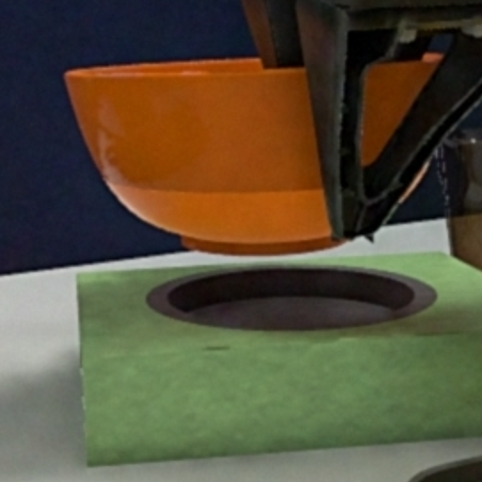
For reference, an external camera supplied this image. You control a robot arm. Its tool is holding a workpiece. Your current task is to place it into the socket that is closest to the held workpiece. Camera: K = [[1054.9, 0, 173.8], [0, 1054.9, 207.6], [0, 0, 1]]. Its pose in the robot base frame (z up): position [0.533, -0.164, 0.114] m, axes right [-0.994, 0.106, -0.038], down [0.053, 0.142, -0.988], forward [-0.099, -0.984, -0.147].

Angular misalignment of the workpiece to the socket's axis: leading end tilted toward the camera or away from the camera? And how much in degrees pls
Away, 1°
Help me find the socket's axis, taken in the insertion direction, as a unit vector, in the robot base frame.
[0.00, 0.00, -1.00]
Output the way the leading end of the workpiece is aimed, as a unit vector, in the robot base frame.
[-0.01, -0.01, -1.00]
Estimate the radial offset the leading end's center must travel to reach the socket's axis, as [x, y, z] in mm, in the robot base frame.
[-12.1, -22.7, 0.0]
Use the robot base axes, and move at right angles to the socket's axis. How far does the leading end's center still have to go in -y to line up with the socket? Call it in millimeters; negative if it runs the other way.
23
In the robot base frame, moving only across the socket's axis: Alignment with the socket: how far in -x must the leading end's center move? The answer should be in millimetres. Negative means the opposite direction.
12
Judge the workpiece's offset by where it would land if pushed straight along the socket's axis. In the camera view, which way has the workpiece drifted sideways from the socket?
To the left
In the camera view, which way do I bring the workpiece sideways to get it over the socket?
To the right
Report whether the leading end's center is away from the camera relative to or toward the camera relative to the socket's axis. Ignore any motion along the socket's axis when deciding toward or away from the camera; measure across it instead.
Toward
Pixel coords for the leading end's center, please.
(265, 239)
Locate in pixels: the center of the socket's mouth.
(289, 293)
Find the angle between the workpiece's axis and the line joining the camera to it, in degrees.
79°
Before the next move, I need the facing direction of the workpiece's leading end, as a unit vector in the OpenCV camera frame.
[0.04, 0.99, 0.16]
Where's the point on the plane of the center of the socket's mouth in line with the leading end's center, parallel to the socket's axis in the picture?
(267, 311)
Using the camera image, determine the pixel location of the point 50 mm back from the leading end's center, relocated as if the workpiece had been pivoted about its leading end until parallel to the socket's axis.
(261, 77)
